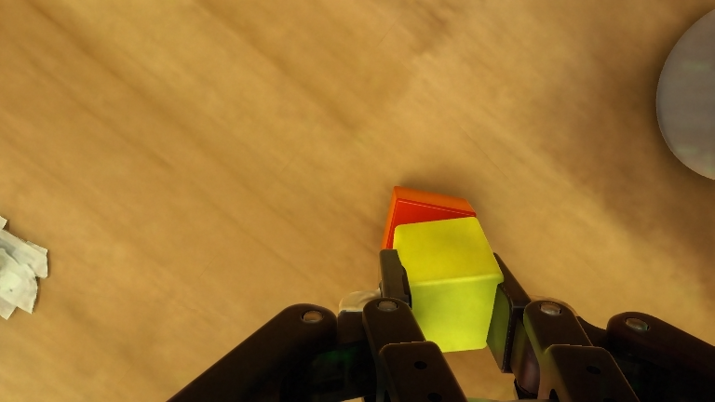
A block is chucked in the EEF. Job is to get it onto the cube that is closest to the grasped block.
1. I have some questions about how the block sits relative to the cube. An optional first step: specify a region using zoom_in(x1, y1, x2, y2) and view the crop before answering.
zoom_in(320, 150, 540, 370)
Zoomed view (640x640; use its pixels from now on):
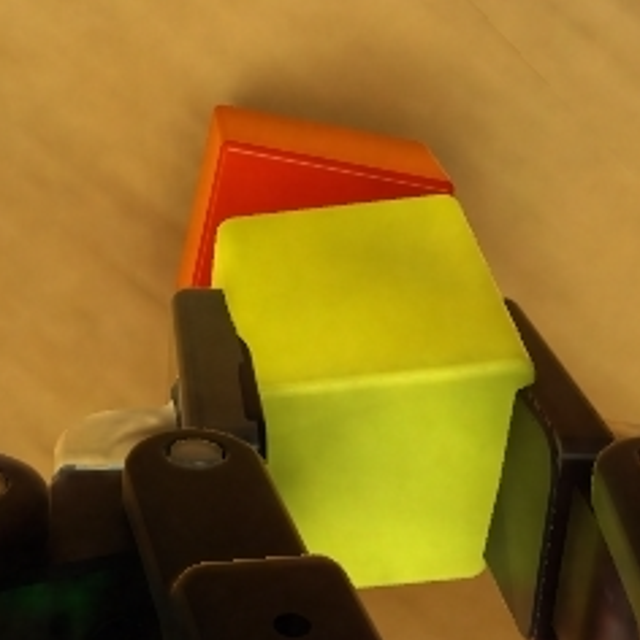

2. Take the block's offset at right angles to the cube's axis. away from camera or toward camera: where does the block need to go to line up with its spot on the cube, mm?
away from camera, 3.5 mm

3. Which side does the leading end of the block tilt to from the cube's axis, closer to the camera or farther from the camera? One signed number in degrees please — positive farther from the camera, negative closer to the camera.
-16

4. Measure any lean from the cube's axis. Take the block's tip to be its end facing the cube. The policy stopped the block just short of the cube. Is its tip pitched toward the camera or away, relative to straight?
Its tip is pitched toward the camera.
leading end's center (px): (323, 301)
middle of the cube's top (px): (314, 274)
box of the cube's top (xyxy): [175, 140, 458, 404]
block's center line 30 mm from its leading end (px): (365, 462)
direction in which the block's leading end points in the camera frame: [-0.01, -0.47, 0.88]
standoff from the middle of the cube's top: 22.2 mm
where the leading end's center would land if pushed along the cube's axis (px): (306, 251)
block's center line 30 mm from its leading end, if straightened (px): (355, 393)
